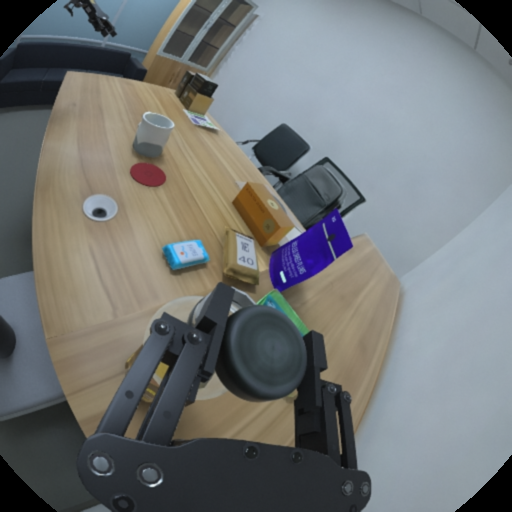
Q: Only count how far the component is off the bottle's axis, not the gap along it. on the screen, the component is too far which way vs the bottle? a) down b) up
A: a
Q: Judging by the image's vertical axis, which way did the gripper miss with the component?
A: Down
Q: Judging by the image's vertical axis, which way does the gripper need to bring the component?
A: Up
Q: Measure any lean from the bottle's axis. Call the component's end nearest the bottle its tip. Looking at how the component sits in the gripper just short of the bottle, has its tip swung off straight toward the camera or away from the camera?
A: Its tip has swung 2° away from the camera.
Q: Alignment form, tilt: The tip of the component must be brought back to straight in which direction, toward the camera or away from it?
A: The tip must be brought back 2° toward the camera.
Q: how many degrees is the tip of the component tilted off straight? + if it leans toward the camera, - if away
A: -2°
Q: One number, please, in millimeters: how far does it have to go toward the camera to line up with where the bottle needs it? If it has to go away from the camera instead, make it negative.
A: -8 mm
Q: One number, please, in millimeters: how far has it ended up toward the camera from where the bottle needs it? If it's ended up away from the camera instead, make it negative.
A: +8 mm
